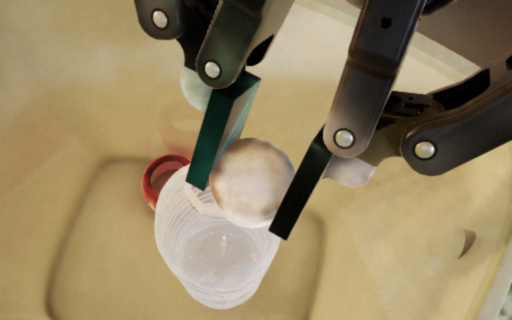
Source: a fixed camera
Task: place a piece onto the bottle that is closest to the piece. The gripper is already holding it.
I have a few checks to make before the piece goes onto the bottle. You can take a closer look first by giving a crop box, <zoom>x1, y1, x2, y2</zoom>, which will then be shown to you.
<zoom>120, 60, 320, 260</zoom>
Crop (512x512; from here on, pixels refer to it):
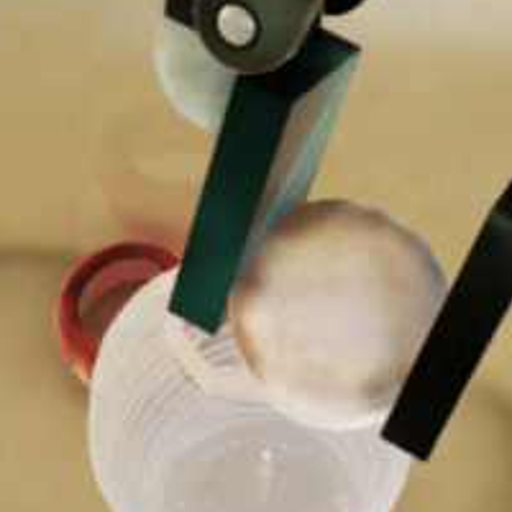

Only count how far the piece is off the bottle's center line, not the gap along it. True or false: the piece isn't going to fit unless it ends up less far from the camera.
False

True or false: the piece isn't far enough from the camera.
True

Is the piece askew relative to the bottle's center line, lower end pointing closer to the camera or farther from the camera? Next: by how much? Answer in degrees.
3 degrees farther

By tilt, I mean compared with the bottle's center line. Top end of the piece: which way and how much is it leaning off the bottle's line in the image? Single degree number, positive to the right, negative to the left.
-3°

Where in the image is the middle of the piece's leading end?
(338, 329)

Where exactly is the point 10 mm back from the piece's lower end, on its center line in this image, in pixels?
(339, 307)

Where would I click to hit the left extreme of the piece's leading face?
(234, 326)

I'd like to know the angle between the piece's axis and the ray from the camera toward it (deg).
17

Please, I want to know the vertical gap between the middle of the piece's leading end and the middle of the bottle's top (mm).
3.7

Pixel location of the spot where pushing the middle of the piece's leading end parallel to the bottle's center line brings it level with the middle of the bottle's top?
(337, 338)

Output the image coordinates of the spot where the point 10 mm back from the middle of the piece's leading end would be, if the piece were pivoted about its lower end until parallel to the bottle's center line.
(342, 303)
